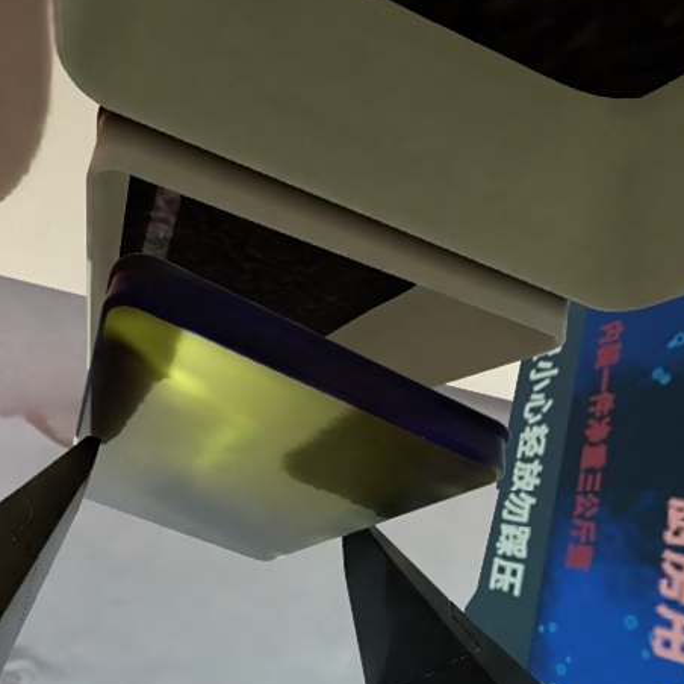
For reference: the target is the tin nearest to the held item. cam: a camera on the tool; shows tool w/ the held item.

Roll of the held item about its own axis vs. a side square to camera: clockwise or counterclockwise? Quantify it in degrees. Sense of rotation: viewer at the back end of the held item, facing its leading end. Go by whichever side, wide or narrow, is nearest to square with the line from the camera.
15° clockwise
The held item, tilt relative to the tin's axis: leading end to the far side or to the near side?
Far side
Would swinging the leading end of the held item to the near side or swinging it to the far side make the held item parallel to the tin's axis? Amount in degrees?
18° to the near side
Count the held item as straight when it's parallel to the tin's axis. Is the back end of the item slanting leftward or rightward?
It slants leftward.
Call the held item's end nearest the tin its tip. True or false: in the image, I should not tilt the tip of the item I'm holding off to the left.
False
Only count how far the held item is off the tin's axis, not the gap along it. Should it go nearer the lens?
Yes
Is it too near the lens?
No
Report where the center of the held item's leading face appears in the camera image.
(228, 454)
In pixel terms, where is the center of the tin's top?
(244, 363)
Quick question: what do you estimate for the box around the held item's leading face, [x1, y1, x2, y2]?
[69, 234, 529, 541]
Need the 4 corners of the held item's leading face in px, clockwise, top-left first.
(119, 234), (529, 432), (271, 541), (69, 466)
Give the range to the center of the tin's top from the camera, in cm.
13.4 cm
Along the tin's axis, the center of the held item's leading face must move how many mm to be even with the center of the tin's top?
24.1 mm
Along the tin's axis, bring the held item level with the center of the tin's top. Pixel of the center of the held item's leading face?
(243, 383)
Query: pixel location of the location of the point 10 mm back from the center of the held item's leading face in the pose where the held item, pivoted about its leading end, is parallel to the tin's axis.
(222, 485)
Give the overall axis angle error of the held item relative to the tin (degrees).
19
